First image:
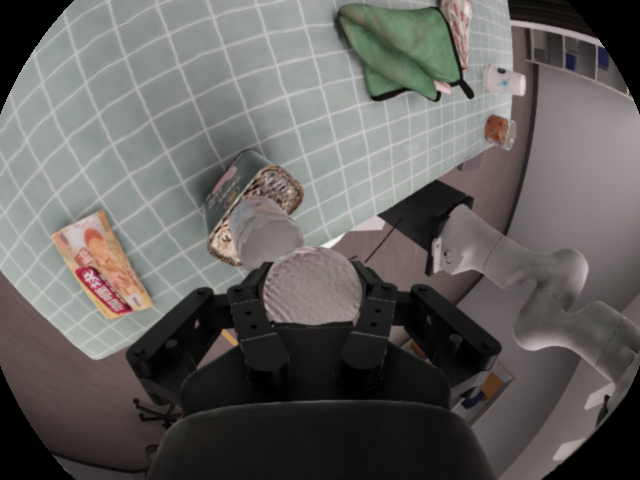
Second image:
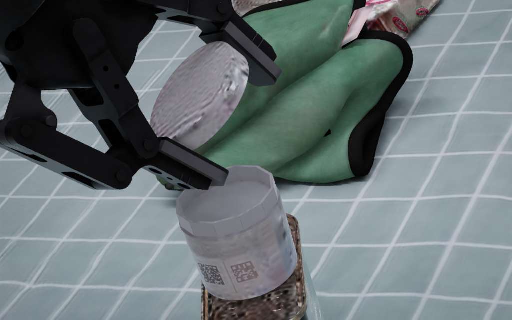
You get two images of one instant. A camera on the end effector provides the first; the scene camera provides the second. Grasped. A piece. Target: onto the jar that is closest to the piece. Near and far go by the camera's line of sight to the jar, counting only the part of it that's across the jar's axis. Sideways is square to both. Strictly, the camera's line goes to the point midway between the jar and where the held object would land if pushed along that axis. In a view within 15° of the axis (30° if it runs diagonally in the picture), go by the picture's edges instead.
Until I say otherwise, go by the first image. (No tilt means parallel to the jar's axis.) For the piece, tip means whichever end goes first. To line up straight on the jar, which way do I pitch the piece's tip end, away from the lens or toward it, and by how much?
Toward the lens, 26°
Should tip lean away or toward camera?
toward
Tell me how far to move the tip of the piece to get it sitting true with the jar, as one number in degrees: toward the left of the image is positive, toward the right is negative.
18°
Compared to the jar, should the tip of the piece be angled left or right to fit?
Left.
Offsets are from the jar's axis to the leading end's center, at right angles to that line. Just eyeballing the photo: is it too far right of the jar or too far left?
It's too far right.
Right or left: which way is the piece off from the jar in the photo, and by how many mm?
Right, 6.8 mm
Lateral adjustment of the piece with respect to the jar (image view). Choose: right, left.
Left
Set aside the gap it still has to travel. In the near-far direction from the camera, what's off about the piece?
It's too far from the camera.
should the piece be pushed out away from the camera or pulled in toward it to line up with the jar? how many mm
pulled in toward the camera, 2.8 mm
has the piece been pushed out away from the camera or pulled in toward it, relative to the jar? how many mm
pushed out away from the camera, 2.8 mm
